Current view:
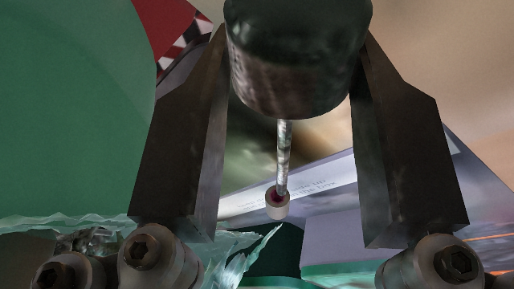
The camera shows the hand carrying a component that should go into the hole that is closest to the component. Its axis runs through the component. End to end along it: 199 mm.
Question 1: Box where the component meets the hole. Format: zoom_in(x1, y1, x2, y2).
zoom_in(210, 150, 310, 250)
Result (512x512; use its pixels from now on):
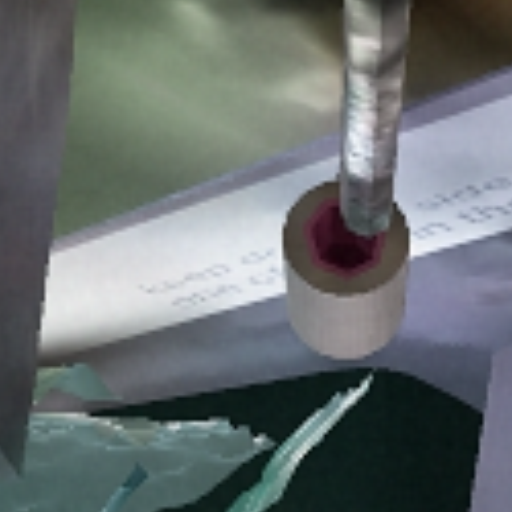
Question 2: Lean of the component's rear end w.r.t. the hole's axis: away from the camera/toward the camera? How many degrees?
1° away
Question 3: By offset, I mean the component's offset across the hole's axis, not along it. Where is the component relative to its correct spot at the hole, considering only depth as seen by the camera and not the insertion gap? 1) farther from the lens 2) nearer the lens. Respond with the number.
2
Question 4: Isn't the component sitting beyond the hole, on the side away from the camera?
No
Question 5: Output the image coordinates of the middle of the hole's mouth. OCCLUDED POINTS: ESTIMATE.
[345, 236]
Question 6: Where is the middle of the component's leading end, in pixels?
[366, 213]
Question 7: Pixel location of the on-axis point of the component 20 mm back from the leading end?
[370, 134]
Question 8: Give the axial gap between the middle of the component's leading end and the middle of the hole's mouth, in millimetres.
11.0
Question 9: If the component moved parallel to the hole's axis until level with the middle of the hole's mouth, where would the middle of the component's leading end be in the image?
[365, 250]
